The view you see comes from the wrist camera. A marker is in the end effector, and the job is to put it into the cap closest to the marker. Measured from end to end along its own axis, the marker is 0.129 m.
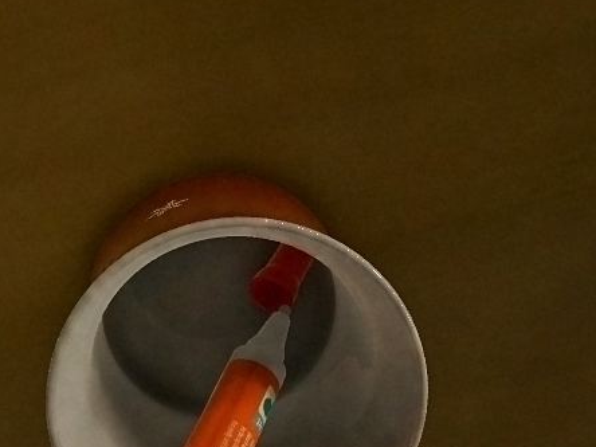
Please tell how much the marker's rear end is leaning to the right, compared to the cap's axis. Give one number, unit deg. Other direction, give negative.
4

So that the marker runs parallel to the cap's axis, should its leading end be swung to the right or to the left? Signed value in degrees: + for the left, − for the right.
-4

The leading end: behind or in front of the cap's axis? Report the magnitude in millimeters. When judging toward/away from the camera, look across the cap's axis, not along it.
4 mm in front

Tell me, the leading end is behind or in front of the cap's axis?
in front

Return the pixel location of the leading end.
(286, 307)

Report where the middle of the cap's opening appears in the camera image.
(270, 295)

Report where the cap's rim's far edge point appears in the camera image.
(264, 306)

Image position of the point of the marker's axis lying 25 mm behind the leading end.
(258, 365)

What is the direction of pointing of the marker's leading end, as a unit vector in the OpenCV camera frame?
[0.37, -0.64, 0.67]

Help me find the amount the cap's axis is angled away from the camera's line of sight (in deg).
48

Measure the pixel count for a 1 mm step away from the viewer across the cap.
2.1

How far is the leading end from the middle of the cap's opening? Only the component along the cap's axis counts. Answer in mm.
4 mm

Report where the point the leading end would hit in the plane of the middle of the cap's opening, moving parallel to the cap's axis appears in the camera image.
(291, 298)
